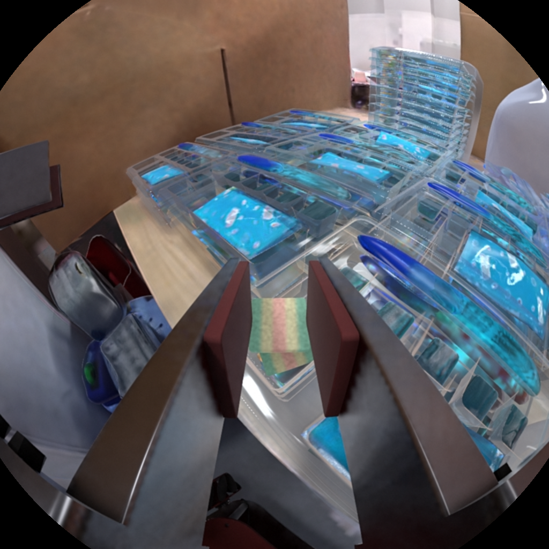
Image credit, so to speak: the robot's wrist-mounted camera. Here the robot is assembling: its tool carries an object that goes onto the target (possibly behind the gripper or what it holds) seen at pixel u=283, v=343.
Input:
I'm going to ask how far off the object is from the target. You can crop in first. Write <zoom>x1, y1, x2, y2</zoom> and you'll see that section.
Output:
<zoom>210, 280, 340, 410</zoom>
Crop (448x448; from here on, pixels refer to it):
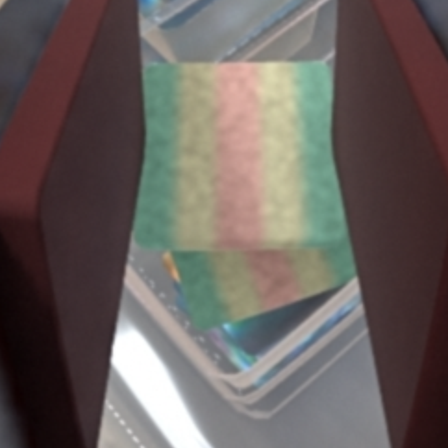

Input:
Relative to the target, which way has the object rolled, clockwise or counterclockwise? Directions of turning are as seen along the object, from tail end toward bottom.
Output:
Clockwise

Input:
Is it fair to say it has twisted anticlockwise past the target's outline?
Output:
No

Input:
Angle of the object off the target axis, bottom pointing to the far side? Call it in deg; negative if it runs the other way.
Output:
0

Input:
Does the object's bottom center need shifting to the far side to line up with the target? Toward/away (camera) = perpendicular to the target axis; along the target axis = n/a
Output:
No

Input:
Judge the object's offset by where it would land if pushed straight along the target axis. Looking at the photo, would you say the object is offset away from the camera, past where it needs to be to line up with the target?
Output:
Yes

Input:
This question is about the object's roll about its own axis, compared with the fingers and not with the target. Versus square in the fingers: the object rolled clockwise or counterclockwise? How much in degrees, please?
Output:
0°

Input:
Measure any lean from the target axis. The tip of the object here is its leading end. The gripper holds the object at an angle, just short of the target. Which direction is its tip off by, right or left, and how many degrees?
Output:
Left, 5 degrees

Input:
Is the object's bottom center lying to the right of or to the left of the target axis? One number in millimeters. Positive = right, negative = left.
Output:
-0.3

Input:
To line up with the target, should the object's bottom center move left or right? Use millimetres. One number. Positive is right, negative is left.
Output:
0.3

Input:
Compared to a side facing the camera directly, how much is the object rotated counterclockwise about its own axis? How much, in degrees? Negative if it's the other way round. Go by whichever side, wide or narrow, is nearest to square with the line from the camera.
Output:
2
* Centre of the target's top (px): (252, 219)
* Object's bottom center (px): (238, 158)
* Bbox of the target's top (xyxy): [144, 118, 370, 329]
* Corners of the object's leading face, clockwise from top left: (145, 75), (327, 73), (344, 249), (135, 251)
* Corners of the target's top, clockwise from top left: (144, 169), (303, 118), (370, 269), (193, 329)
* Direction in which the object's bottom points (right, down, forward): [0.01, 0.66, 0.75]
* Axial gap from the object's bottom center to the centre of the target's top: 12.5 mm
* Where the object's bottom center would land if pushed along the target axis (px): (247, 205)
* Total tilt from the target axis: 5°
